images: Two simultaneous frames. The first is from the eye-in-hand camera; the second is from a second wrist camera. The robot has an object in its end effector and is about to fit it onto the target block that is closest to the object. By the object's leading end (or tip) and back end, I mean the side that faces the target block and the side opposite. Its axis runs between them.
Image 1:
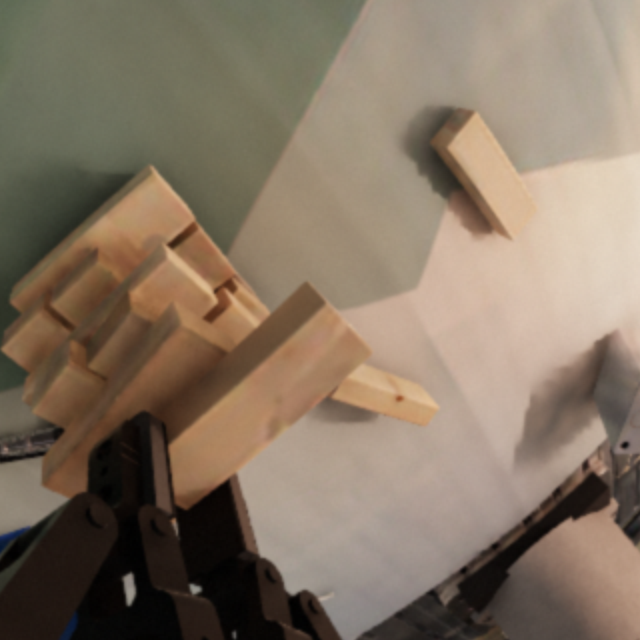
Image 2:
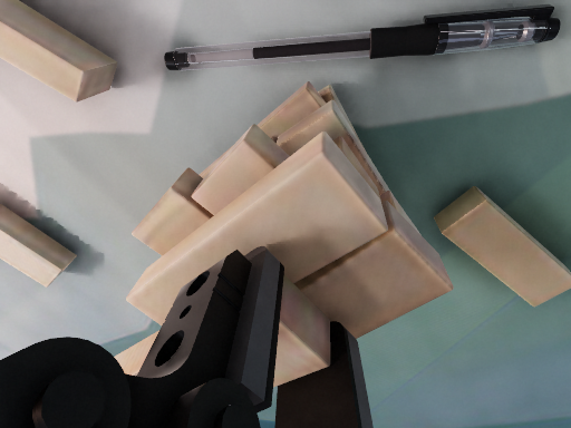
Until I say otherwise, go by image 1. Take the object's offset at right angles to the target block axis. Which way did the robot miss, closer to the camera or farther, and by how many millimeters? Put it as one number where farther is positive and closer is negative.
-26.4 mm
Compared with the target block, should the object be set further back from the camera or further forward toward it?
Further back
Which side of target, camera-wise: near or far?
Near.
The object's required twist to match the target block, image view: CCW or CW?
CCW
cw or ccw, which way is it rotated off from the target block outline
cw
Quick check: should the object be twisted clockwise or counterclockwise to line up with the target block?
counterclockwise
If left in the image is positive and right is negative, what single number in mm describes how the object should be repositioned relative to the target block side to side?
+17.2 mm
